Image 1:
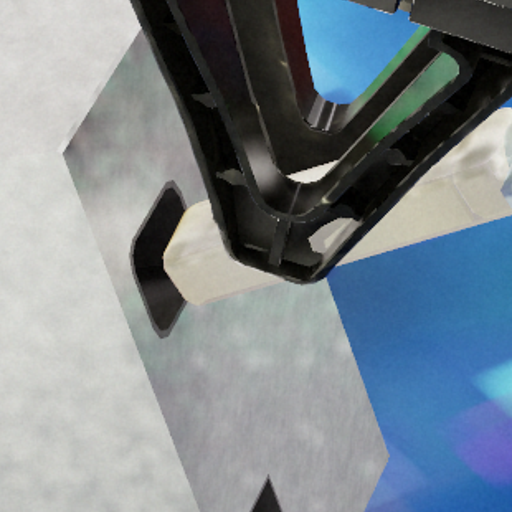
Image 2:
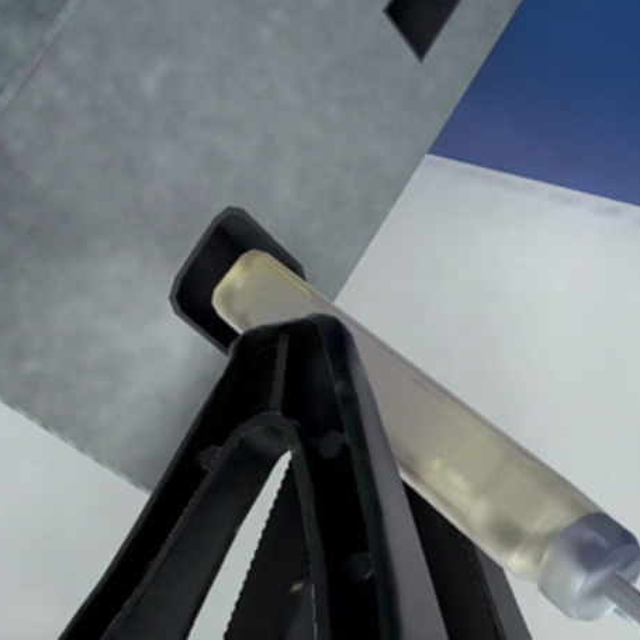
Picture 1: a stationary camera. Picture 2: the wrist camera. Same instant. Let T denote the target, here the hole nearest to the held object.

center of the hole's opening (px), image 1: (167, 258)
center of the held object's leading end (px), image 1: (185, 258)
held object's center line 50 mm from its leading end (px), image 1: (487, 167)
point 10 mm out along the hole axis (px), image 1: (230, 253)
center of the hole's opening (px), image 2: (240, 288)
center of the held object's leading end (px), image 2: (254, 292)
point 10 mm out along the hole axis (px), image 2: (291, 309)
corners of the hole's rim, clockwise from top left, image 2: (230, 203), (307, 278), (250, 368), (167, 299)
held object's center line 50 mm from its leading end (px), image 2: (532, 519)
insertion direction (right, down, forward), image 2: [-0.59, -0.23, 0.77]
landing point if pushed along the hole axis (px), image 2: (241, 286)
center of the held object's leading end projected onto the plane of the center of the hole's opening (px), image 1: (167, 259)

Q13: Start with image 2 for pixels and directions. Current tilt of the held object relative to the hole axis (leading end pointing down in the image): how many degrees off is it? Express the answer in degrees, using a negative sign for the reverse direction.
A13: -12

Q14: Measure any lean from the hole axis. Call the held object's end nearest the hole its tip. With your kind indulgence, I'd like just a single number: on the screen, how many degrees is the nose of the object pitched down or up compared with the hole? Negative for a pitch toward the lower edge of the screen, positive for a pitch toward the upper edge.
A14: +12°

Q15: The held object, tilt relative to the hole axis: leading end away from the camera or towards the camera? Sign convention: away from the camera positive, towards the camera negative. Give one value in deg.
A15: 2

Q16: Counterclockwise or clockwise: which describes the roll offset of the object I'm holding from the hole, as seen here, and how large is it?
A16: Counterclockwise, 3°.

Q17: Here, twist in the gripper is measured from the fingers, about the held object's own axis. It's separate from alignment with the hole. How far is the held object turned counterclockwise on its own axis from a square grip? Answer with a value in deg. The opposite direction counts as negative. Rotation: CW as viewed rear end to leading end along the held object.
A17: -1

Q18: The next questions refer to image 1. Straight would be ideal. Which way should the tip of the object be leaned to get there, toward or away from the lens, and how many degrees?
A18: Toward the lens, 7°

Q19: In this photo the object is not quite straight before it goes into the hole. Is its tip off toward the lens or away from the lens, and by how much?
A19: Away from the lens, 7°
